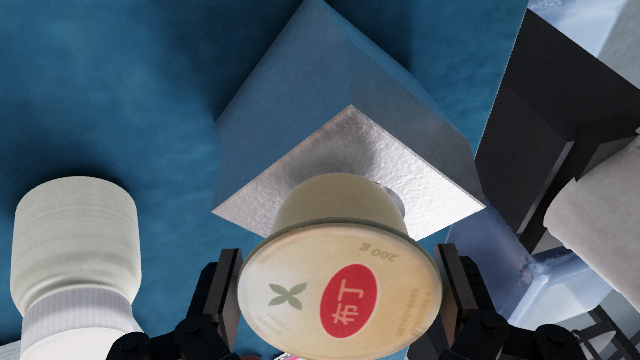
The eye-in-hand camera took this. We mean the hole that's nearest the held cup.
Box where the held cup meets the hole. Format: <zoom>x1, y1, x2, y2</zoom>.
<zoom>220, 50, 530, 360</zoom>
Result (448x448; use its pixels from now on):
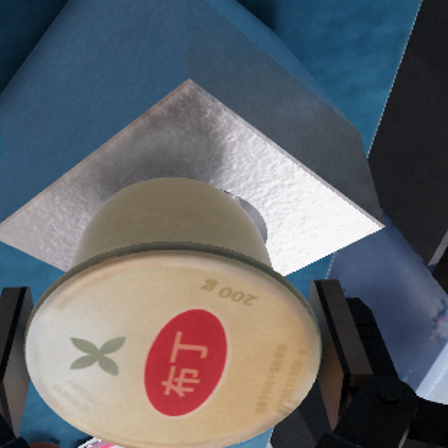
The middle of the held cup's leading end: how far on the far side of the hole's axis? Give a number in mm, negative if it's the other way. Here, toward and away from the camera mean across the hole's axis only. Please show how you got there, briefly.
Leading end at [170, 244], hole at [179, 240]
Gap along the axis ≈ 16.3 mm
Pushed straight in, it lands at [169, 204]
Its miss has a component of 35.8 px towards the camera
Scale that way ≈ 1.72 px/mm
Offset = 35.8 / 1.72 = 20.8 mm
So: -20.8
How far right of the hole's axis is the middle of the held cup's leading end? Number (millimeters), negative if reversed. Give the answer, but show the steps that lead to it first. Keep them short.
Leading end at [170, 244], hole at [179, 240]
Gap along the axis ≈ 16.3 mm
Pushed straight in, it lands at [169, 204]
Its miss has a component of 8.4 px left
Scale that way ≈ 2.87 px/mm
Offset = 8.4 / 2.87 = 2.9 mm
So: -2.9
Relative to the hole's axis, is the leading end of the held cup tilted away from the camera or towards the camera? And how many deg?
16° away
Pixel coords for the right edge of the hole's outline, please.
[267, 238]
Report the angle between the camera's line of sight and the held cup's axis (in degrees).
39
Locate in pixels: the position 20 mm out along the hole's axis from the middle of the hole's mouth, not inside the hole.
[180, 288]
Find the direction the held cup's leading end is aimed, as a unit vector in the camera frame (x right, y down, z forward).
[0.03, -0.56, 0.83]
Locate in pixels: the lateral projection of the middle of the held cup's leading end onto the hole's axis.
[180, 279]
